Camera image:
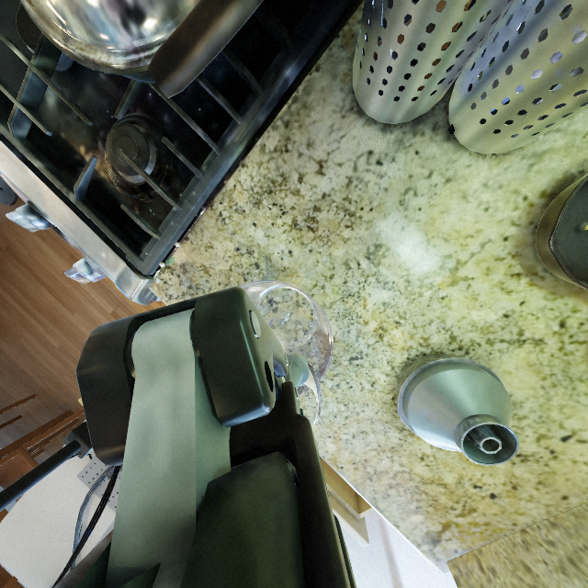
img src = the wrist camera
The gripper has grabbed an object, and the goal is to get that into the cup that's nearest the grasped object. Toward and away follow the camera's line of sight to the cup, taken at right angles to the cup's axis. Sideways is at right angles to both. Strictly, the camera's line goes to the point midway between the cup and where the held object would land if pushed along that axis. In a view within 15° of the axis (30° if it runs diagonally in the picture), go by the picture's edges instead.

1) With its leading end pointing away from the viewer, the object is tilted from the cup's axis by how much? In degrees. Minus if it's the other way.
5
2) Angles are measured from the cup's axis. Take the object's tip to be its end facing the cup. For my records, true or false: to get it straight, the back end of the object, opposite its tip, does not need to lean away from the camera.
False
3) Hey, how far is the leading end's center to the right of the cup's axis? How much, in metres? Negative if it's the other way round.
0.034
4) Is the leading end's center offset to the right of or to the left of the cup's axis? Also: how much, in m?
right, 0.034 m
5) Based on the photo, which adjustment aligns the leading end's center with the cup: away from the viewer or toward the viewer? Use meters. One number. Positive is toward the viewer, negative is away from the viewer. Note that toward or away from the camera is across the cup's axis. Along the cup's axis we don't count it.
0.001
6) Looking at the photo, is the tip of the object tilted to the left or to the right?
To the right.
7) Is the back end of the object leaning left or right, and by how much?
Left, 6°
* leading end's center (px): (295, 366)
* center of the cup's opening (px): (268, 343)
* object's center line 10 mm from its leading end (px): (293, 371)
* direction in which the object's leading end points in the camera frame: [0.20, -0.03, 0.98]
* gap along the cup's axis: 0.017 m
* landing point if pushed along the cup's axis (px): (297, 357)
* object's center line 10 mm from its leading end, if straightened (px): (294, 372)
